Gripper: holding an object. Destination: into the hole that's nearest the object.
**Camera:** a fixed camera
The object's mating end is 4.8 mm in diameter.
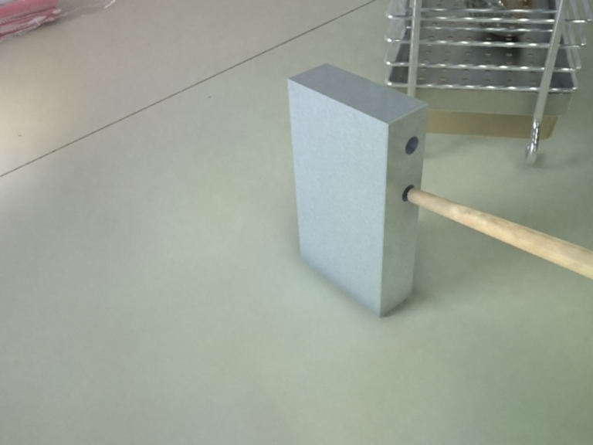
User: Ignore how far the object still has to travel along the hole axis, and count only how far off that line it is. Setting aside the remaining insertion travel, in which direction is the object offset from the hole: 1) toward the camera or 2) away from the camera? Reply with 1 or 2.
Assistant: 1
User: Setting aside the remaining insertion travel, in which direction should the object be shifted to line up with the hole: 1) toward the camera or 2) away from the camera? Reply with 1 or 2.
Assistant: 2
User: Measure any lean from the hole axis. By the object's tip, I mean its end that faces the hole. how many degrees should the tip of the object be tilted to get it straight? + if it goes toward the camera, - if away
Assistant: +9°
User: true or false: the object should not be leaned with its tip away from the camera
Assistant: true
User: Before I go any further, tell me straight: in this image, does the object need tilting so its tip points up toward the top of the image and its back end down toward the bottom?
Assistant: Yes
